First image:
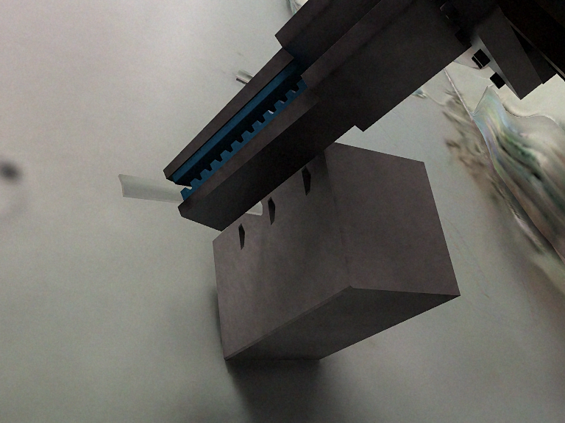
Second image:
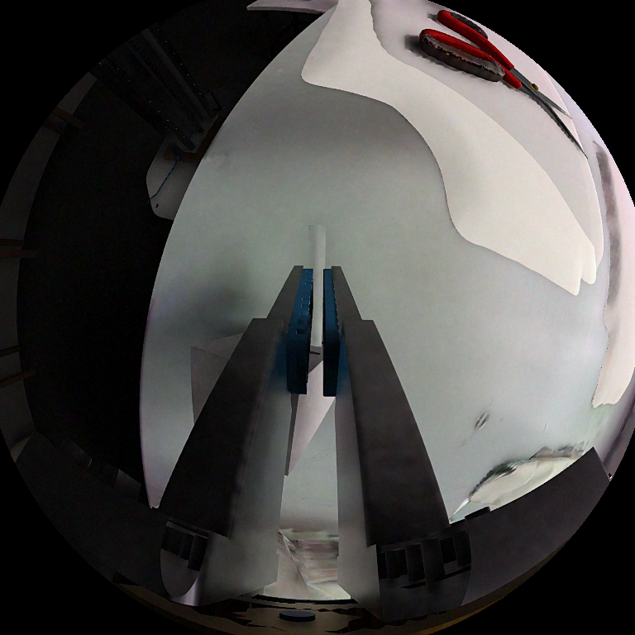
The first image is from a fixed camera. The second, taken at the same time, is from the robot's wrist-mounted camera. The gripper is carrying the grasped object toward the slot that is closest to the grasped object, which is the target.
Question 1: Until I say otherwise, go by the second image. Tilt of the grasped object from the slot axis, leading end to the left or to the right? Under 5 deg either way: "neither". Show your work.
Leading end at [315, 345]
30 mm back along its center line: [316, 273]
If it were straight, that would be at [326, 273]
The difference has a component of 10.5 px to the left
At about 2.55 px/mm, that's 10.5 / 2.55 = 4.1 mm
Its tail end leans asin(4.1 / 30) = 8° that way, so its leading end points to the right
So: right

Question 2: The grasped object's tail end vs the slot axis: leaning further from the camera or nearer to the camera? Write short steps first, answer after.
If it were straight, the grasped object would be seen about 75° from end-on
It's seen about 67° from end-on
Its tail end leans 75 - 67 = 8° nearer to the camera, so its leading end points further from the camera
So: nearer

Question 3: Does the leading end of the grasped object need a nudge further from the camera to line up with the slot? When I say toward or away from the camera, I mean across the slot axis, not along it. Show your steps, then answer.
The second image: leading end at [315, 345], slot at [309, 352]
The first image: leading end at [261, 207], slot at [272, 209]
Let g be the gap along the axis, d the offset away from the second image's camera, and s the offset to the right in the second image
s ≈ 2.0 mm
In the second image it looks 3.0 mm out along the axis: 0.96 g + 0.28 d = 3.0
In the first image it looks -0.2 mm across the axis (down is positive): 0.72 d - 0.69 s = -0.2
Solving: g = 2.6 mm, d = 1.6 mm
So: no

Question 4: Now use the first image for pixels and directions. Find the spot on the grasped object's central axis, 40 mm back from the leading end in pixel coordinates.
[150, 189]

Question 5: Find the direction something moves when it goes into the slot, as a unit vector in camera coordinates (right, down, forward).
[0.85, 0.12, 0.52]

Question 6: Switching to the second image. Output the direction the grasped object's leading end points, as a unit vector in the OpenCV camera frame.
[-0.01, 0.96, 0.28]

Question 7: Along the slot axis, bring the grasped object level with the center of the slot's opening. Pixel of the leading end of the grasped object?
[314, 351]

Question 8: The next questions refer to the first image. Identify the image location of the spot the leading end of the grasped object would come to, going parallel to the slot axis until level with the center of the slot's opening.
[268, 208]

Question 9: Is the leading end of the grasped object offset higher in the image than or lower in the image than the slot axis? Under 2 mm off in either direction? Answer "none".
none
